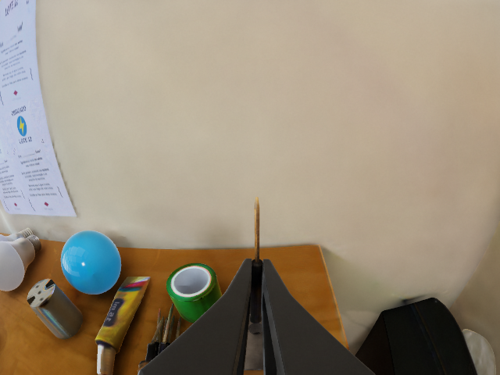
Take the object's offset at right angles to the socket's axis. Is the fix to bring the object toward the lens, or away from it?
Toward the lens, 2.5 mm.

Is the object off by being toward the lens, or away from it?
Away from the lens, 2.5 mm.

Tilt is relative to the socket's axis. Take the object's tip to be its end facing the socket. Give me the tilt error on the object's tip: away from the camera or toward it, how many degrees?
Toward the camera, 3.8°

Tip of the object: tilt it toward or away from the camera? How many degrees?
Away, 3.8°

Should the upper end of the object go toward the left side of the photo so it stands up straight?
Yes

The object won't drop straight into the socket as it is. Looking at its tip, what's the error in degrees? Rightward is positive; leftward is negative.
-5.8°

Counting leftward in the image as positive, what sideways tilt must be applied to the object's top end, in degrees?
5.8°
